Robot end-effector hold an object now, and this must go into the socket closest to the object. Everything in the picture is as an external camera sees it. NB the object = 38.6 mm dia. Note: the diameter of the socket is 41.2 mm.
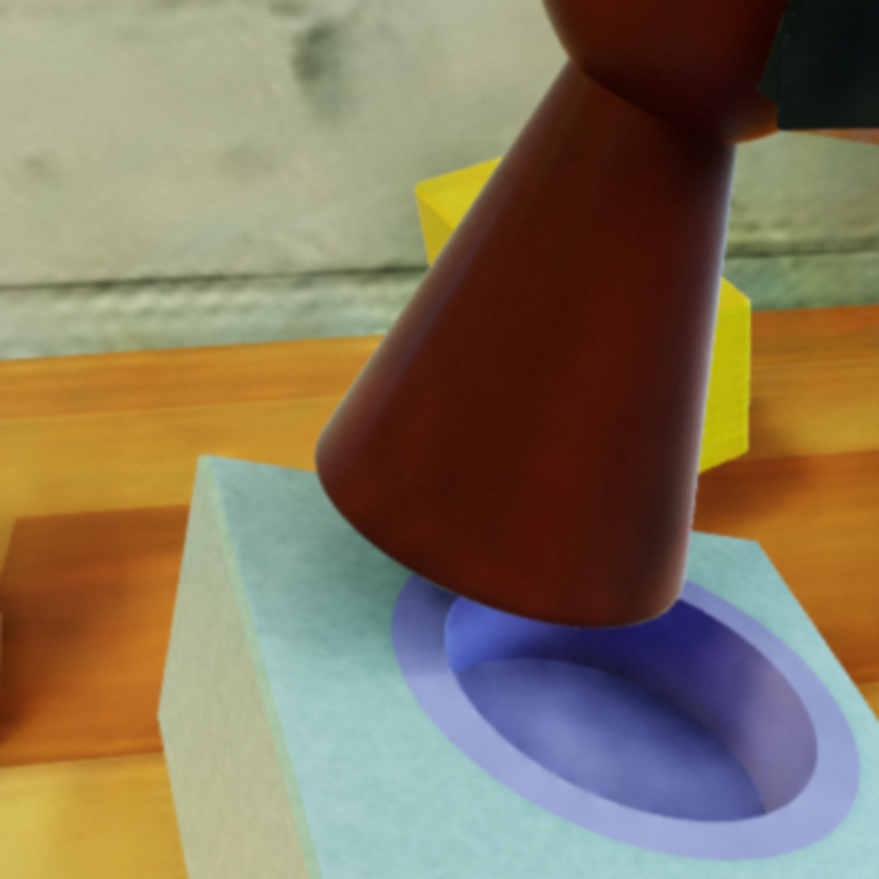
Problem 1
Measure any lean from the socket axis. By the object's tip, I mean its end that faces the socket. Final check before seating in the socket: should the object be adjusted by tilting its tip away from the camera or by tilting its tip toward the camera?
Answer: It should be adjusted by tilting its tip 2° away from the camera.
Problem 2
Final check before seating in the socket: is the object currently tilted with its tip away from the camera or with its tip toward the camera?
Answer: It is tilted with its tip 2° toward the camera.
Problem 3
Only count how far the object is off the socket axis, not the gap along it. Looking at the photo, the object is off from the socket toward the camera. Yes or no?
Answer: No
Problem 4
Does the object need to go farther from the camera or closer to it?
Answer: Closer to the camera, by 6.9 mm.
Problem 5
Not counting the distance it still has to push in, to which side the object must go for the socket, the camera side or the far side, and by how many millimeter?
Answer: To the camera side, 6.9 mm.
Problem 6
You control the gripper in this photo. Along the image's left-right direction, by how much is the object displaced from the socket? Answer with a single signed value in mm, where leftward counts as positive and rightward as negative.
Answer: +18.8 mm
